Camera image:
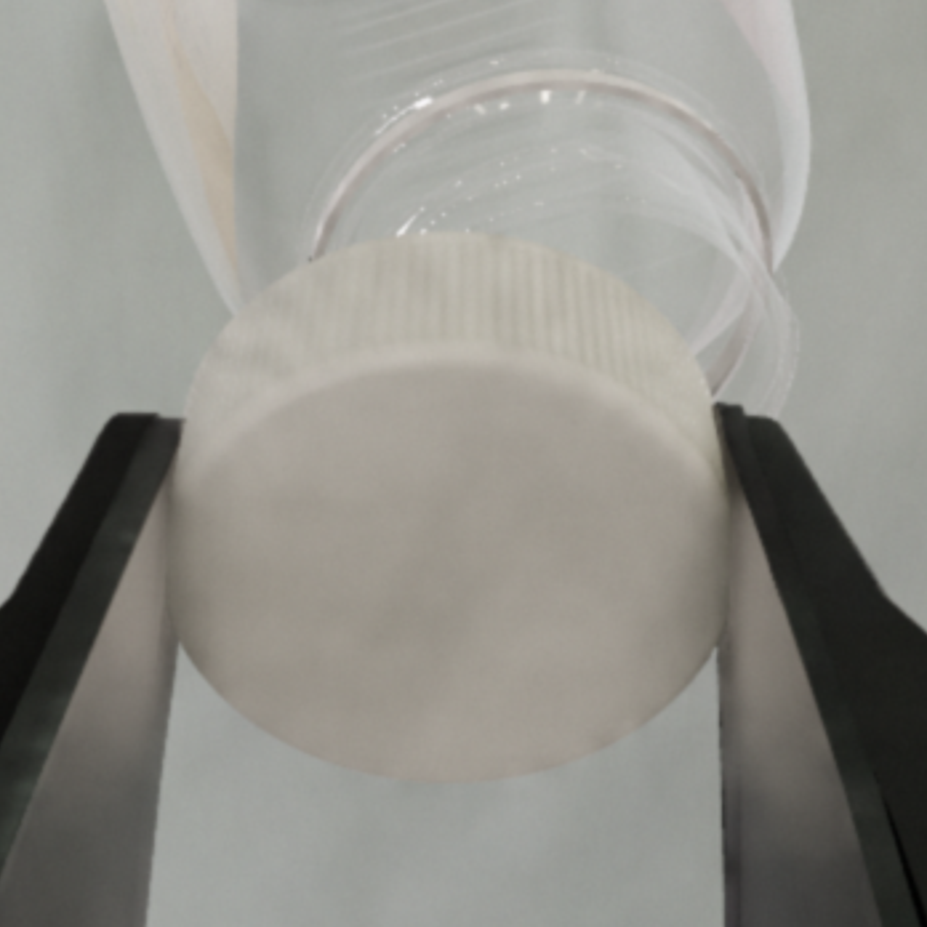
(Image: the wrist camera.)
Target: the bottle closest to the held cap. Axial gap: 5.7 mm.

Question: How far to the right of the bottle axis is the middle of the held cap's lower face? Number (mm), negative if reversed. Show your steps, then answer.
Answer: Leading end at (449, 465), bottle at (575, 393)
Gap along the axis ≈ 5.7 mm
Pushed straight on, it lands at (441, 423)
Its miss has a component of 136.7 px left
Scale that way ≈ 12.19 px/mm
Offset = 136.7 / 12.19 = 11.2 mm
=> -11.2
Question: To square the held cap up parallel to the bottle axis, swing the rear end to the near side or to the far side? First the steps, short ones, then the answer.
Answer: Leading end at (449, 465)
10 mm back along its center line: (448, 544)
If it were straight, that would be at (465, 545)
The difference has a component of 4.6 px to the near side
At about 10.04 px/mm, that's 4.6 / 10.04 = 0.5 mm
Its rear end leans asin(0.5 / 10) = 3° that way, so its leading end points to the far side
=> far side
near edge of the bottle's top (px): (532, 202)
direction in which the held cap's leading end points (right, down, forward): [0.02, -0.38, 0.92]
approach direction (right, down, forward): [-0.10, -0.40, 0.91]
